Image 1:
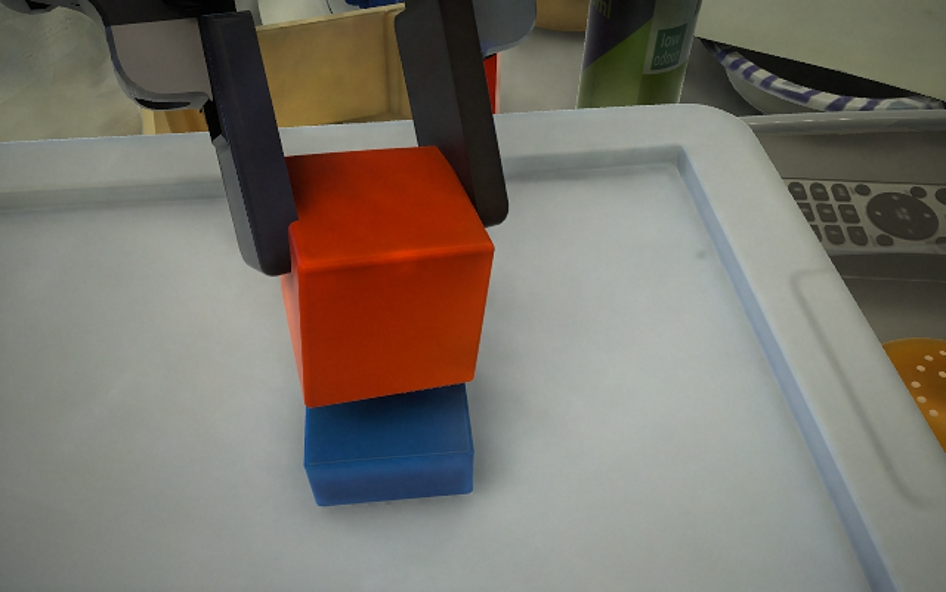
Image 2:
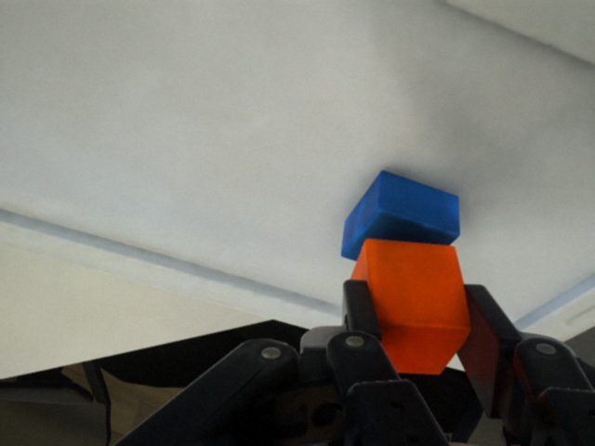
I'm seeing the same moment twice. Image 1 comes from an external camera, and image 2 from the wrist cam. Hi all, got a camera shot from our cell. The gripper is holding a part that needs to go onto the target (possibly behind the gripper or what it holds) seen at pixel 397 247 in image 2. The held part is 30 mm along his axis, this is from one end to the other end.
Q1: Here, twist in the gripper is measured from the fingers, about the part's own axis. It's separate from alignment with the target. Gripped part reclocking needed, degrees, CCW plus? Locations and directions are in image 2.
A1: +7.5°

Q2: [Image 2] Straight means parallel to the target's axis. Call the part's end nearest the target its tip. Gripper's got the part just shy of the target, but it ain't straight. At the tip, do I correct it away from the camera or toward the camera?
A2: Toward

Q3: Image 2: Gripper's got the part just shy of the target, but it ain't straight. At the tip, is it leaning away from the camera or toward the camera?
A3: Away

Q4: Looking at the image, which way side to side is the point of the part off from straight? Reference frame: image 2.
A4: Left

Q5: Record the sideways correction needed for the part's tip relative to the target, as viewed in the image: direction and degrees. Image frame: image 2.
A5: Right, 8.9°

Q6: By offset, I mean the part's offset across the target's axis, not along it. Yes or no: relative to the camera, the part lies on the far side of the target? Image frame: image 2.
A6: No

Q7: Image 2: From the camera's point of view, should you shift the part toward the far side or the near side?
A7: The far side

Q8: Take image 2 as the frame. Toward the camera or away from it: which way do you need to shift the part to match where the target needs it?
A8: Away

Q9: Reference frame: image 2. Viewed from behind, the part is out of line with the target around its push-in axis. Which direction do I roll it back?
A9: Clockwise

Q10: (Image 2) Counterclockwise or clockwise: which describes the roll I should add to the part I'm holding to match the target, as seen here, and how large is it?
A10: Clockwise, 10.8°.
